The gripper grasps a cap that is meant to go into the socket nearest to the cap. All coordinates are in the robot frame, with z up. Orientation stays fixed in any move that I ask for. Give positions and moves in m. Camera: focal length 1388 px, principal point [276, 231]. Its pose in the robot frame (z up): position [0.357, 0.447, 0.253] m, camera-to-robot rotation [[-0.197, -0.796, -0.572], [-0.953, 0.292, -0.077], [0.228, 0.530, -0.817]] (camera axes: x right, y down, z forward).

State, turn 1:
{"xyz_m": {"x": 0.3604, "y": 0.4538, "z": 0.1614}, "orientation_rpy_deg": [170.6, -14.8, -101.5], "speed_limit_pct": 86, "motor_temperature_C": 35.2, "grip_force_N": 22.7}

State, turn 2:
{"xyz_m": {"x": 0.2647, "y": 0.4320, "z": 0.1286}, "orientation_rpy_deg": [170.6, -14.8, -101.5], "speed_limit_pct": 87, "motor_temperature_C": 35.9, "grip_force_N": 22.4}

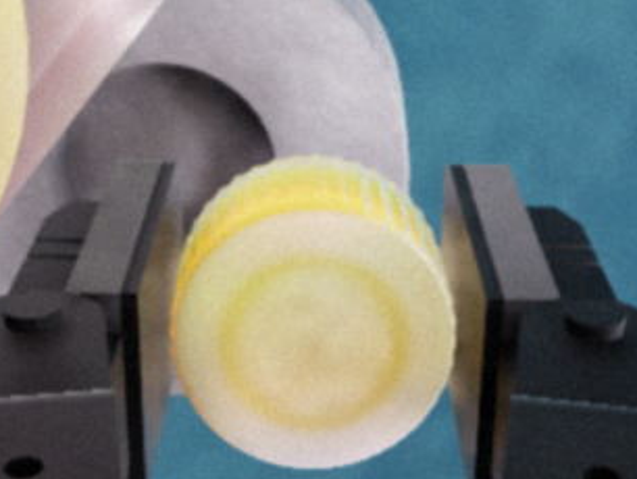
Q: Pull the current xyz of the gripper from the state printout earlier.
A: {"x": 0.2647, "y": 0.4320, "z": 0.1286}

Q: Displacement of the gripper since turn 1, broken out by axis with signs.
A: {"x": -0.0957, "y": -0.0218, "z": -0.0328}

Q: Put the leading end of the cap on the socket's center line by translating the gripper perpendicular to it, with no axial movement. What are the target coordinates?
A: {"x": 0.2717, "y": 0.4513, "z": 0.1218}

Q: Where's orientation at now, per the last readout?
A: [170.6, -14.8, -101.5]
